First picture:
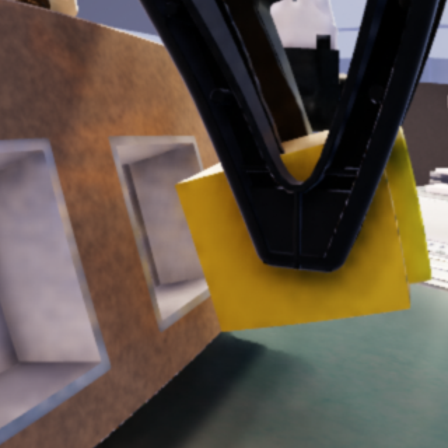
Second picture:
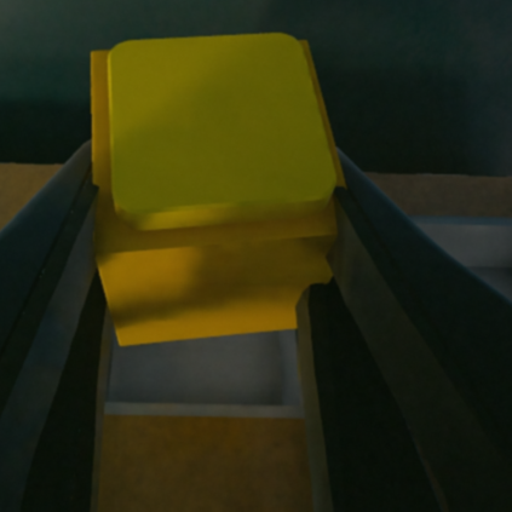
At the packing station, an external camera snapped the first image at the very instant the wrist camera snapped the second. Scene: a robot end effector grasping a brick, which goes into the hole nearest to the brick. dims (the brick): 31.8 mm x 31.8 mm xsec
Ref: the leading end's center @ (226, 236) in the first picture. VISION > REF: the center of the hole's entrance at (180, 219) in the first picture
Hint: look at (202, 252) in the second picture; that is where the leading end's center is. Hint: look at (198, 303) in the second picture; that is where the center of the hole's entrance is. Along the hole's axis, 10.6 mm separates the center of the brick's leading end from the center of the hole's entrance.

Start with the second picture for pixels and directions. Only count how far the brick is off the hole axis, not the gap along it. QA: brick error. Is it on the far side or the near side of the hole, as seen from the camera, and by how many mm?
Far side, 6 mm
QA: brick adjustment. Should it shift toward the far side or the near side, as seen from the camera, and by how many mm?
Near side, 6 mm
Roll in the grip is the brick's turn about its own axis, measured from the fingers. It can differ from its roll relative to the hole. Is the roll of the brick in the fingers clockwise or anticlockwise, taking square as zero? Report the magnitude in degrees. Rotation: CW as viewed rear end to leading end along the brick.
7 degrees anticlockwise
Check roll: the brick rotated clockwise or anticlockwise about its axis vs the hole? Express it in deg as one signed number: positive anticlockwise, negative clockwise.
7
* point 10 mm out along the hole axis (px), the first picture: (218, 210)
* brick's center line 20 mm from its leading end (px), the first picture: (311, 218)
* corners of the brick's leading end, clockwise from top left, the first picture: (173, 185), (228, 157), (264, 273), (221, 332)
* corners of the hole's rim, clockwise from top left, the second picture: (112, 215), (288, 220), (299, 406), (92, 401)
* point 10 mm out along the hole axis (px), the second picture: (199, 284)
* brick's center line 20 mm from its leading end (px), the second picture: (207, 200)
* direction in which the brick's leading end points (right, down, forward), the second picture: [-0.05, 0.53, 0.85]
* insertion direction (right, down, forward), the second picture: [-0.03, 0.53, 0.84]
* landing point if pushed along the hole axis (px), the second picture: (201, 274)
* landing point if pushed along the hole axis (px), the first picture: (186, 244)
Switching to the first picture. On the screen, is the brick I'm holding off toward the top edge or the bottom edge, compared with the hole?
bottom
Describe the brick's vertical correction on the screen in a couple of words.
Move it up
